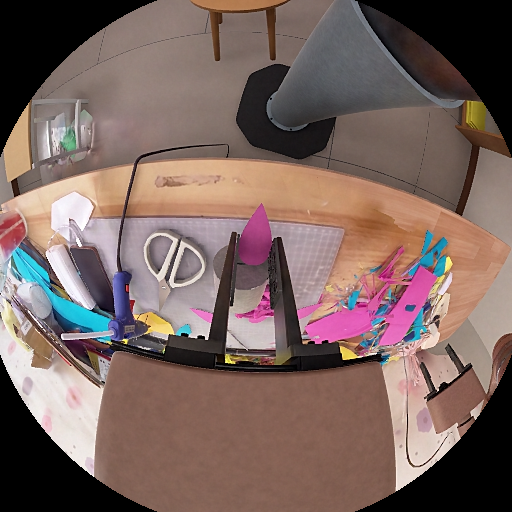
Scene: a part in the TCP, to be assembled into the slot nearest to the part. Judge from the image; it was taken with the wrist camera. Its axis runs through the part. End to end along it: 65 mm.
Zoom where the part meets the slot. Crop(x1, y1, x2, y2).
crop(200, 180, 300, 280)
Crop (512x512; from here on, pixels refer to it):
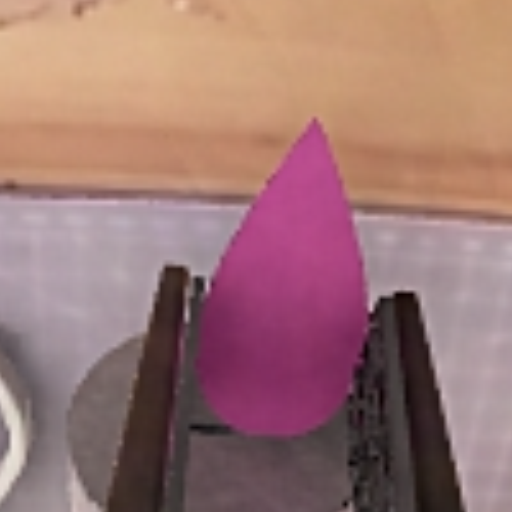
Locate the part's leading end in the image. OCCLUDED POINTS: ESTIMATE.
(266, 434)
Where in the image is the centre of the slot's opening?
(217, 429)
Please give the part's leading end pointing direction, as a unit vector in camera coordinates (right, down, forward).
[-0.11, 0.65, 0.75]
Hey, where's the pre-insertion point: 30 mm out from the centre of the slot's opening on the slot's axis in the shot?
(231, 313)
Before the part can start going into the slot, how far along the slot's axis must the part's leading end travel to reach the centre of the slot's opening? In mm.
2.6 mm
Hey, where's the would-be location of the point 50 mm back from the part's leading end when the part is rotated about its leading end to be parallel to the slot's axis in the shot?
(309, 215)
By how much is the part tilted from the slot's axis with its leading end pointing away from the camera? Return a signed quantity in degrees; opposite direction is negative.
-2
